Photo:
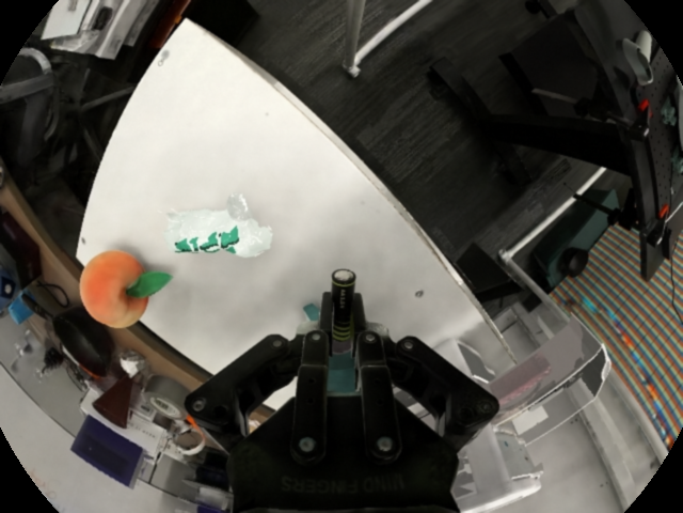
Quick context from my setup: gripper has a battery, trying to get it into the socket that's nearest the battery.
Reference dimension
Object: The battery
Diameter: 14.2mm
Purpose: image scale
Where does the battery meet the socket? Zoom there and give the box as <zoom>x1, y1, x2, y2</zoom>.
<zoom>280, 260, 400, 380</zoom>
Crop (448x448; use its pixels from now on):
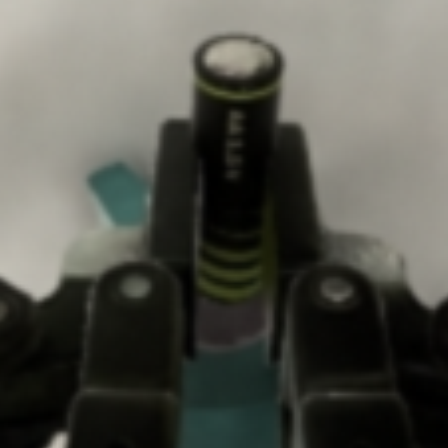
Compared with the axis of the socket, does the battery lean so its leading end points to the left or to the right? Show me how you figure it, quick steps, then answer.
Leading end at (224, 282)
50 mm back along its center line: (238, 60)
If it were straight, that would be at (167, 55)
The difference has a component of 66.8 px to the right
At about 6.48 px/mm, that's 66.8 / 6.48 = 10.3 mm
Its back end leans asin(10.3 / 50) = 12° that way, so its leading end points to the left
Answer: Left
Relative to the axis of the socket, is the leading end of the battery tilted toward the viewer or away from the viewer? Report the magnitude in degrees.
5° away
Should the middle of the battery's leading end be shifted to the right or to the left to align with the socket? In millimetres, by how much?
0.8 mm left
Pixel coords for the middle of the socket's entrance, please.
(228, 310)
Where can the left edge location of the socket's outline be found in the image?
(182, 322)
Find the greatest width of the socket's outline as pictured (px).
93
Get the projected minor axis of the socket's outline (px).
65
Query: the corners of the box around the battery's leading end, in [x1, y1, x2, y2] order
[188, 256, 261, 309]
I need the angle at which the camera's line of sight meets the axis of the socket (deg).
45
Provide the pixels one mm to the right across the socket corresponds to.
5.2
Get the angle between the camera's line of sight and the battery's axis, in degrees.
43
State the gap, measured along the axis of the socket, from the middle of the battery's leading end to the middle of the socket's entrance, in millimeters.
10.7
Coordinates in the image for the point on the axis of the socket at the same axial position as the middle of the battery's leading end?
(218, 272)
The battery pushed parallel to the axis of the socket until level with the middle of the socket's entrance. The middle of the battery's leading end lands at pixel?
(234, 320)
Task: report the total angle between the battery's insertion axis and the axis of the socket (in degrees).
13
